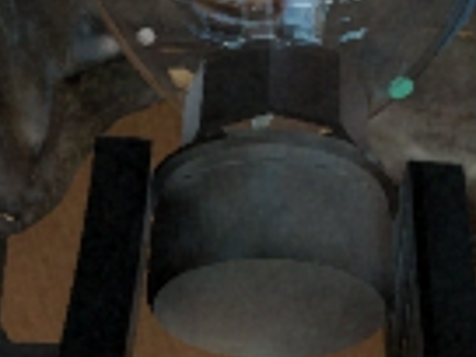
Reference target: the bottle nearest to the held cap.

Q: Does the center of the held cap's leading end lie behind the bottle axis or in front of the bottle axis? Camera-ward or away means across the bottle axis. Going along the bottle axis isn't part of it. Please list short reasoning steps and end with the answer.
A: Leading end at [273, 196], bottle at [274, 166]
Gap along the axis ≈ 7.7 mm
Pushed straight on, it lands at [275, 146]
Its miss has a component of 20.3 px toward the viewer
Scale that way ≈ 4.71 px/mm
Offset = 20.3 / 4.71 = 4.3 mm
So: In front
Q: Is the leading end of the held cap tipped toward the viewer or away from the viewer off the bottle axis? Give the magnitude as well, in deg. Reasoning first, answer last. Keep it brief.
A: If it were straight, the held cap would be seen about 55° from end-on
It's seen about 59° from end-on
Its tail end leans 59 - 55 = 4° away from the viewer, so its leading end points toward the viewer
So: Toward, 4 deg
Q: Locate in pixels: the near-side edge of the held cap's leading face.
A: [275, 125]
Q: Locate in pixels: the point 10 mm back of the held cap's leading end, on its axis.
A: [271, 269]
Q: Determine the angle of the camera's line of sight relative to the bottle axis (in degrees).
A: 54 deg
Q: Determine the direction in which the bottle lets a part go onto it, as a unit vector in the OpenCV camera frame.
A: [0.00, -0.79, 0.62]
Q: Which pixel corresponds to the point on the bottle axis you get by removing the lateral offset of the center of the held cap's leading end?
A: [273, 216]
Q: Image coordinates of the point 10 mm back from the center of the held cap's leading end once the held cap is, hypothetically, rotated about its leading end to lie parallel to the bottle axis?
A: [271, 266]
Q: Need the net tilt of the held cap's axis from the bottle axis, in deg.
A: 4 deg
